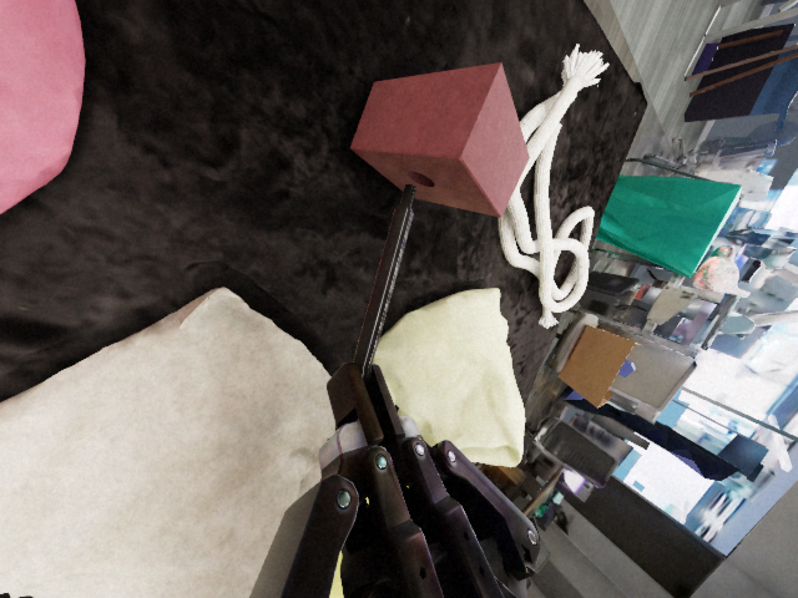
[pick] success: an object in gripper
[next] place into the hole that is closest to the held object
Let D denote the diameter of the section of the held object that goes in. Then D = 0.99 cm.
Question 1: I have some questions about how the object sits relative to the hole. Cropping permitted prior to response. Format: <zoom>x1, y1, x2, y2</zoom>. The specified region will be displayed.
<zoom>360, 140, 490, 270</zoom>
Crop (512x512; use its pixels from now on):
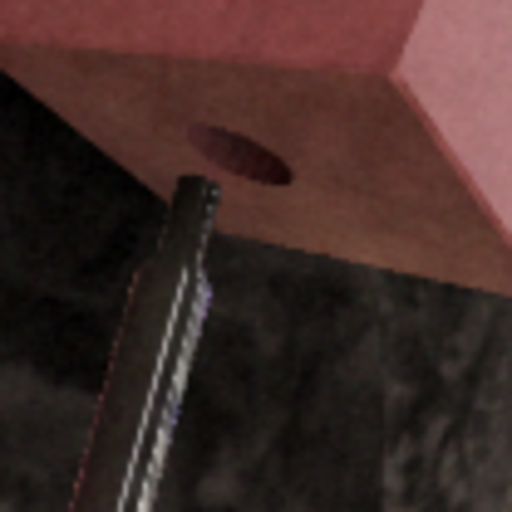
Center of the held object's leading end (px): (199, 186)
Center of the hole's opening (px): (238, 155)
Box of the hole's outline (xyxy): [182, 123, 293, 185]
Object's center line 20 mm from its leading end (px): (158, 335)
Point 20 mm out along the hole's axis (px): (176, 302)
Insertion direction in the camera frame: [0.39, -0.91, -0.15]
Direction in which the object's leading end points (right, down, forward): [0.26, -0.96, 0.01]
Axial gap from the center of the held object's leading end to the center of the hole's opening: 6 mm
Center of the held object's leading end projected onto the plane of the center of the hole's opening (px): (218, 140)
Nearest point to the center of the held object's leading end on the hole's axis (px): (219, 200)

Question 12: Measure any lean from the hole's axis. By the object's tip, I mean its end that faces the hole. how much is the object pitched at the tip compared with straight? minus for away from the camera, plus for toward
-9.5°

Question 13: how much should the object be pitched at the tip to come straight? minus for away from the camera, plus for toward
+9.5°

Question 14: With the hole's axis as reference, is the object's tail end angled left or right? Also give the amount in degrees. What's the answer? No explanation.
7.0 degrees right

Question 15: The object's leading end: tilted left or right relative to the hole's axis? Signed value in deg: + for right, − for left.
-7.0

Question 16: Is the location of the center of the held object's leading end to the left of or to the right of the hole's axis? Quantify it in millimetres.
3 mm left

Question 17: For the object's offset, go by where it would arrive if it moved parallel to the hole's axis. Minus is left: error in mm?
-3 mm
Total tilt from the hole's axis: 11.8 degrees
